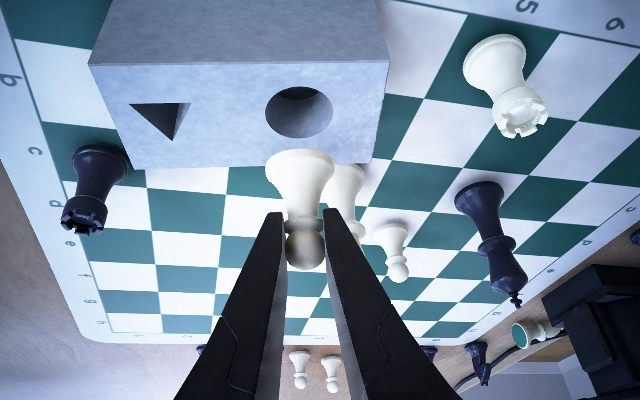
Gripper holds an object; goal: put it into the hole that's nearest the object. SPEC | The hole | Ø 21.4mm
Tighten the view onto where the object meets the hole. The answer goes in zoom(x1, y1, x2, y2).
zoom(170, 50, 450, 330)
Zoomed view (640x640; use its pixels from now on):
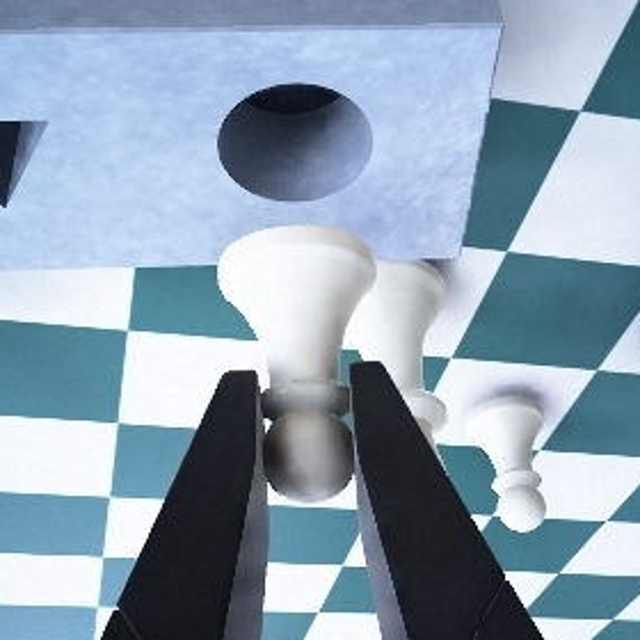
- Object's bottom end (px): [297, 259]
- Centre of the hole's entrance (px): [295, 146]
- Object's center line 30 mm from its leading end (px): [310, 482]
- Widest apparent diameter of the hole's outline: 156 px
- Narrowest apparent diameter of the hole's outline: 119 px
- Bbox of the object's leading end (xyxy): [218, 219, 374, 294]
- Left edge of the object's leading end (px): [218, 264]
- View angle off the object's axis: 62°
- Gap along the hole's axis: 17 mm
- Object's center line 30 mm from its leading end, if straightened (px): [308, 457]
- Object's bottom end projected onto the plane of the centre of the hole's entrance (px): [291, 169]
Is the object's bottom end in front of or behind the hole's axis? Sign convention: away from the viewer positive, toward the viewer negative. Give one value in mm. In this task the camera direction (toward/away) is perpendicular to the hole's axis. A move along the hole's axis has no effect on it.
4
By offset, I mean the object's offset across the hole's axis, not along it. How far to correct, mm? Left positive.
-1 mm
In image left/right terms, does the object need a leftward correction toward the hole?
No
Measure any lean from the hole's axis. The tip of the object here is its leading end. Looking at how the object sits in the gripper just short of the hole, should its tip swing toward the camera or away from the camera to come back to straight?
Its tip should swing 14° away from the camera.
